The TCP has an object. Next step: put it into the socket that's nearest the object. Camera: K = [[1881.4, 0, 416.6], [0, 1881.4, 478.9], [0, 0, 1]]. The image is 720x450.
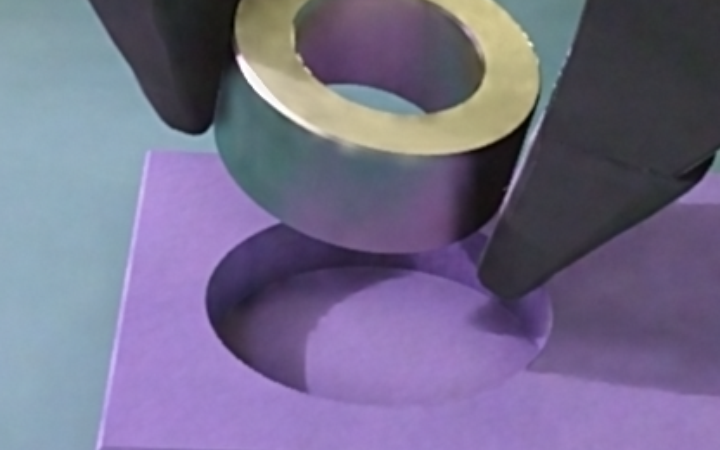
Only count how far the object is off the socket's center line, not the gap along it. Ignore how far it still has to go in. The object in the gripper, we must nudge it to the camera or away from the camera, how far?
To the camera, 3.7 mm.

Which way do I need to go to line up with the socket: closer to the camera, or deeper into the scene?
Closer to the camera.

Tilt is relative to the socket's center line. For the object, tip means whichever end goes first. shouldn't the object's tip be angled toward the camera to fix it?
yes

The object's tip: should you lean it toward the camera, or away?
toward

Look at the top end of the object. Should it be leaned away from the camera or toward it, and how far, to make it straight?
Away from the camera, 11.0 degrees

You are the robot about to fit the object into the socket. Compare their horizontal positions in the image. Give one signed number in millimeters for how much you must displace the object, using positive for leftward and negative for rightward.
-2.1 mm

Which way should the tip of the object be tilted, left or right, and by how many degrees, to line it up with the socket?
Right, 9.2 degrees
